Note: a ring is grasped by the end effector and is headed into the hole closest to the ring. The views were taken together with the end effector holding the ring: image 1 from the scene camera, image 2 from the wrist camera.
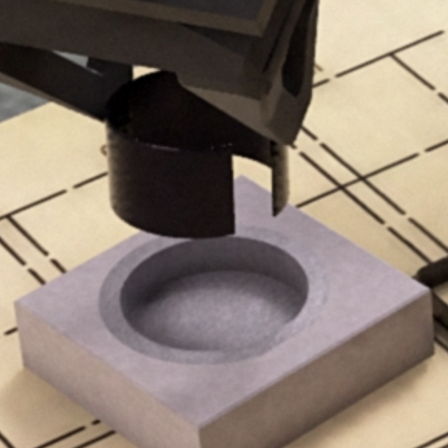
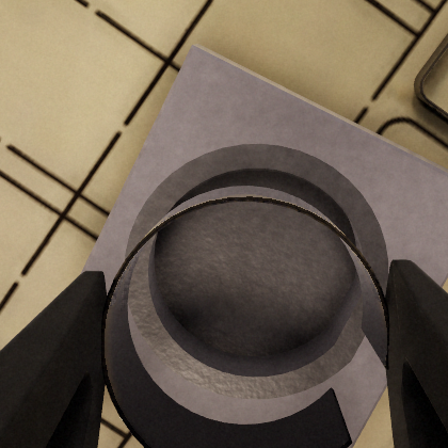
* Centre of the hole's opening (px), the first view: [214, 292]
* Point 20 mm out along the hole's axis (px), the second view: [258, 307]
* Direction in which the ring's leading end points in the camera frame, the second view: [0.00, -0.01, 1.00]
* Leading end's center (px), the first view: [199, 194]
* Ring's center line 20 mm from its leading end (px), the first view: [196, 120]
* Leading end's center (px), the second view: [245, 307]
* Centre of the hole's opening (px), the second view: [256, 274]
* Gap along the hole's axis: 27.2 mm
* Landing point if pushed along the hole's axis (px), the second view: [244, 262]
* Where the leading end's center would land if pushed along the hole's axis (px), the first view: [209, 284]
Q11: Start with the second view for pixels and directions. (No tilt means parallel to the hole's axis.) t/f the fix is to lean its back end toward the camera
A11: false
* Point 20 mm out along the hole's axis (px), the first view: [206, 226]
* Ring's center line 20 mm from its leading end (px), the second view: [245, 337]
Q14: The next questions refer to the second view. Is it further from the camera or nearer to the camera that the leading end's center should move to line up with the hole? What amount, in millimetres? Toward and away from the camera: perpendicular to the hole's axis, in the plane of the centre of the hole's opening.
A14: Further, 2.8 mm
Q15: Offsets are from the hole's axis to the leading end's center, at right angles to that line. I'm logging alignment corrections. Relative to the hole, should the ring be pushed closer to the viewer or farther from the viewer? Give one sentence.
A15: It should be pushed farther from the viewer.
